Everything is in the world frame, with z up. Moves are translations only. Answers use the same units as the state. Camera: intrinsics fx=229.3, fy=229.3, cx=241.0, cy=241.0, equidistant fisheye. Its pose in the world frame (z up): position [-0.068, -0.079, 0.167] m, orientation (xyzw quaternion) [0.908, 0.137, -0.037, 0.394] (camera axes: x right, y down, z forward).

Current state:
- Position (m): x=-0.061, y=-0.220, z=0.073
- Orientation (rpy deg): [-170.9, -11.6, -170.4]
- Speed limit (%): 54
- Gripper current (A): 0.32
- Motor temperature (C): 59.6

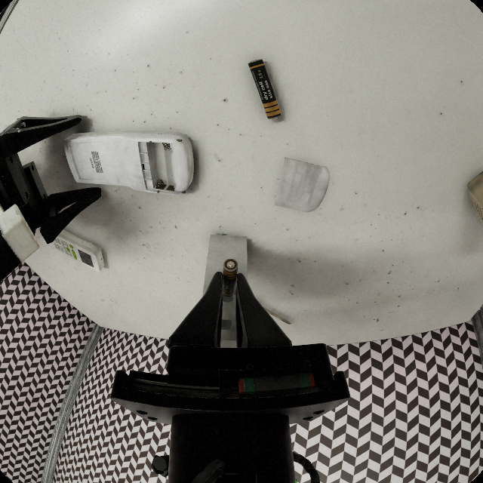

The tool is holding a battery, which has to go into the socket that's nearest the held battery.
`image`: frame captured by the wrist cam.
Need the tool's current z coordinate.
0.073
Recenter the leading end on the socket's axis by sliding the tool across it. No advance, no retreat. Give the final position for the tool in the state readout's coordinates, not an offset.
x=-0.061, y=-0.220, z=0.076
